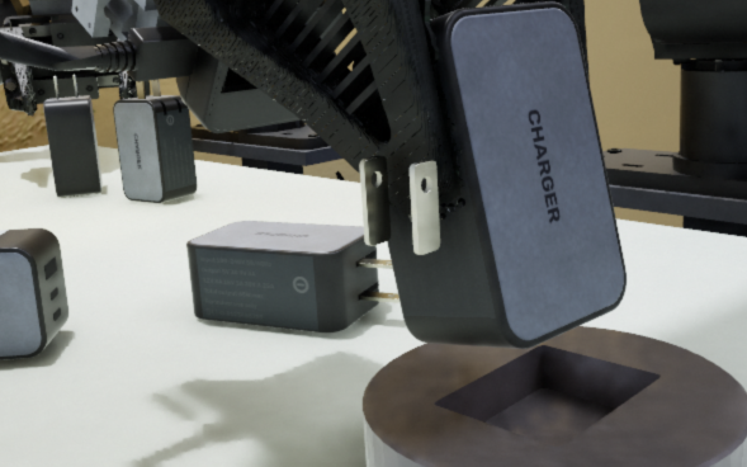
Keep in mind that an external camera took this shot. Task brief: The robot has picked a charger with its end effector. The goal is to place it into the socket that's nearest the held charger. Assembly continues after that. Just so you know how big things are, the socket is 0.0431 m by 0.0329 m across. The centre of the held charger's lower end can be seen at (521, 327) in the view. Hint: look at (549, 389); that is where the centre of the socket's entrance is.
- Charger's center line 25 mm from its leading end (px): (498, 213)
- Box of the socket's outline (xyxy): [431, 344, 663, 448]
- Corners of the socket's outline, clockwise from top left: (431, 403), (541, 344), (663, 375), (559, 448)
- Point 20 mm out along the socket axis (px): (547, 305)
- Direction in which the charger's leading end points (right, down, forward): [0.21, 0.98, 0.06]
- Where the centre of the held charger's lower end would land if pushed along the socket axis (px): (523, 402)

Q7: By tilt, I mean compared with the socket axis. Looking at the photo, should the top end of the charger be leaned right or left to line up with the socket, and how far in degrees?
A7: Right, 10°

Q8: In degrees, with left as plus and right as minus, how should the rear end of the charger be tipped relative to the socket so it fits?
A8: -10°

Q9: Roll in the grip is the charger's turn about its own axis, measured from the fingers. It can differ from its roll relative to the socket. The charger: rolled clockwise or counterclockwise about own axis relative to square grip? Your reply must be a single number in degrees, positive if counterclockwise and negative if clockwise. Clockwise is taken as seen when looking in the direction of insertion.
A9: -1

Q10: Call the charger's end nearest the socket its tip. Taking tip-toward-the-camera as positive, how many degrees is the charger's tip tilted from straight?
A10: 7 degrees

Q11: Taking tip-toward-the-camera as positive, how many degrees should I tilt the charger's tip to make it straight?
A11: -7 degrees

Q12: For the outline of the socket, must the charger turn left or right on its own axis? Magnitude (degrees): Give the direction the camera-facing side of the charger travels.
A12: 6° right

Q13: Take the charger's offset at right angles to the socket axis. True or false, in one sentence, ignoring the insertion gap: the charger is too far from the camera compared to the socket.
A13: False, it is not too far from the camera.

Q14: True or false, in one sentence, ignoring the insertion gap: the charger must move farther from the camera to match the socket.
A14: True, it must move farther from the camera.

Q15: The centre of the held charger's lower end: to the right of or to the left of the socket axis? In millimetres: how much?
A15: 5.6 mm left

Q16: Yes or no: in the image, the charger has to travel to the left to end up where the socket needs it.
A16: No
